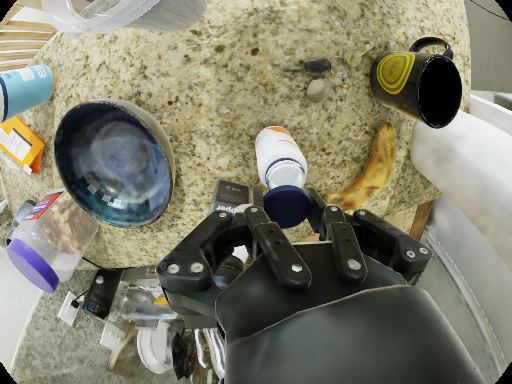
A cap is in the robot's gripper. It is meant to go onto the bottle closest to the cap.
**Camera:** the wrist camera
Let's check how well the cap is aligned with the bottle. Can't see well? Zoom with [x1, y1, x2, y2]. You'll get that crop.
[230, 150, 330, 250]
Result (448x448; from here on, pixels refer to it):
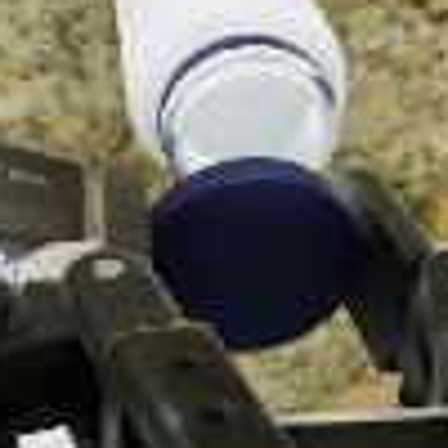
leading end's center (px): (246, 249)
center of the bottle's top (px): (255, 144)
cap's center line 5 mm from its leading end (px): (250, 268)
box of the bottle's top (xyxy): [175, 71, 333, 210]
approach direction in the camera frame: [-0.04, -0.55, 0.83]
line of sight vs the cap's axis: 39.8°
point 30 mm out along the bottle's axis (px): (283, 231)
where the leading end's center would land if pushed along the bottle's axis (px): (218, 144)
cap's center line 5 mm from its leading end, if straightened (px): (250, 267)

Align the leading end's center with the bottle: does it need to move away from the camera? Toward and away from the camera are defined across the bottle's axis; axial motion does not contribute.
yes

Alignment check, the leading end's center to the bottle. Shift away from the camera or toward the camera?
away

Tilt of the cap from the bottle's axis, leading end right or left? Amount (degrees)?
right, 0.7°
